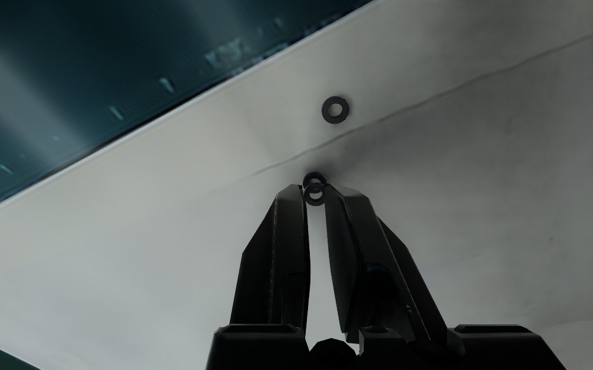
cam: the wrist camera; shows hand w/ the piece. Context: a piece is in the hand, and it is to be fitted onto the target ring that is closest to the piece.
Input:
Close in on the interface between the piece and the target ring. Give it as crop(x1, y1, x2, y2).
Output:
crop(270, 130, 370, 230)
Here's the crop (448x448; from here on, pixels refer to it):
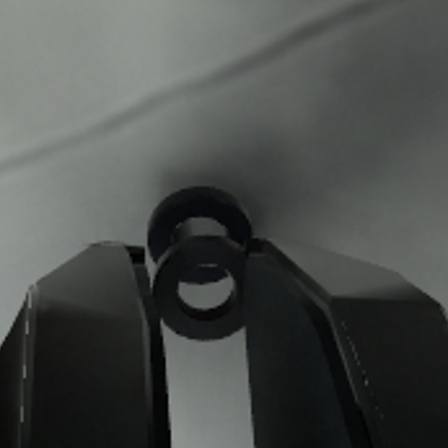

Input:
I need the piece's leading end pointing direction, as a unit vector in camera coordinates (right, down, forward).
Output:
[-0.01, -0.37, 0.93]

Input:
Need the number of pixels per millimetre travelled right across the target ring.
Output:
11.2

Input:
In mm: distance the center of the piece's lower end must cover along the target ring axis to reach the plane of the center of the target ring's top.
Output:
3.5 mm

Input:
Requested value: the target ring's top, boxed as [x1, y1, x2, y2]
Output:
[147, 196, 253, 285]

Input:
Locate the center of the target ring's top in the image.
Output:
(200, 242)

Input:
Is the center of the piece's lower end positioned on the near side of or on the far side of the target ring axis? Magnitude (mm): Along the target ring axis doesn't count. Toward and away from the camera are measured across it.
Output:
far side, 2.1 mm

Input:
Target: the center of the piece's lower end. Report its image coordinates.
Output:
(205, 283)

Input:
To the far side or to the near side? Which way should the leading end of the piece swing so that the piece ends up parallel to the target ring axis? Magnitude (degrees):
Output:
near side, 11°

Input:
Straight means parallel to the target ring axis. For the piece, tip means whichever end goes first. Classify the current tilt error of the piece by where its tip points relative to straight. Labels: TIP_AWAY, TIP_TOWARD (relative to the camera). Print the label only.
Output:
TIP_AWAY

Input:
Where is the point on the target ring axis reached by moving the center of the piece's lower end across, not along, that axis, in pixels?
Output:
(202, 263)

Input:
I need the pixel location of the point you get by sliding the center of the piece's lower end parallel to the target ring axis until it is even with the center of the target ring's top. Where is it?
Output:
(202, 261)
